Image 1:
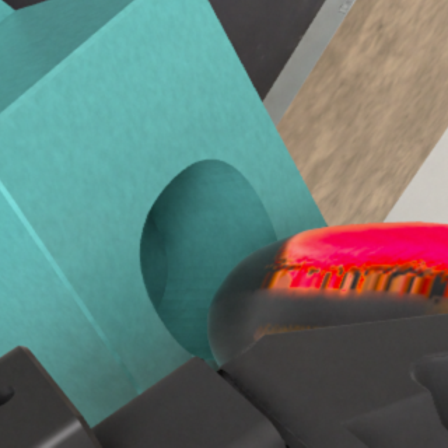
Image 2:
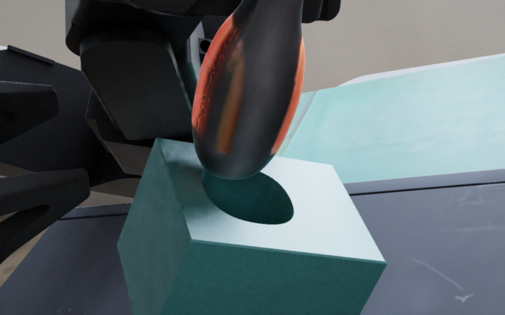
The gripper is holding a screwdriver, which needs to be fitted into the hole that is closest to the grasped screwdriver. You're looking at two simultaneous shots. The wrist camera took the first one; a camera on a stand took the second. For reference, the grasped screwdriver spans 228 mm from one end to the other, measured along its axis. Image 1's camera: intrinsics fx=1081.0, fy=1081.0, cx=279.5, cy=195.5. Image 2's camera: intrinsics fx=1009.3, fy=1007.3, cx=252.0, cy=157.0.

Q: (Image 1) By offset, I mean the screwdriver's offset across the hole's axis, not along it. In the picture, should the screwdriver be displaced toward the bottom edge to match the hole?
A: No

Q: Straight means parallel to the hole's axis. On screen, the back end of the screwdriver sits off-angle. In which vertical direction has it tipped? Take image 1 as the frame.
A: Down

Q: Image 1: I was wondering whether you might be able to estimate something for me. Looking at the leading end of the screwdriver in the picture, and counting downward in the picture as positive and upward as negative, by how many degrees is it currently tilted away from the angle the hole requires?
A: -4°

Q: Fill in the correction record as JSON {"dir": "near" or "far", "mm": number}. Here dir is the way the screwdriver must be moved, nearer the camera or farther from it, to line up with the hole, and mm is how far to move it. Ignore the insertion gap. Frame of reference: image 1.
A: {"dir": "far", "mm": 0.7}

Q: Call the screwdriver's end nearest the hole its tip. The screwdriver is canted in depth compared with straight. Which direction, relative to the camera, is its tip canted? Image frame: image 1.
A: Toward the camera

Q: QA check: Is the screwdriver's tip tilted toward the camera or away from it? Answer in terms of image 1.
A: The tip is tilted 7° toward the camera.

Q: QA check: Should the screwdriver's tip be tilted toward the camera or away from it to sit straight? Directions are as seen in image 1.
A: The tip should be tilted 7° away from the camera.
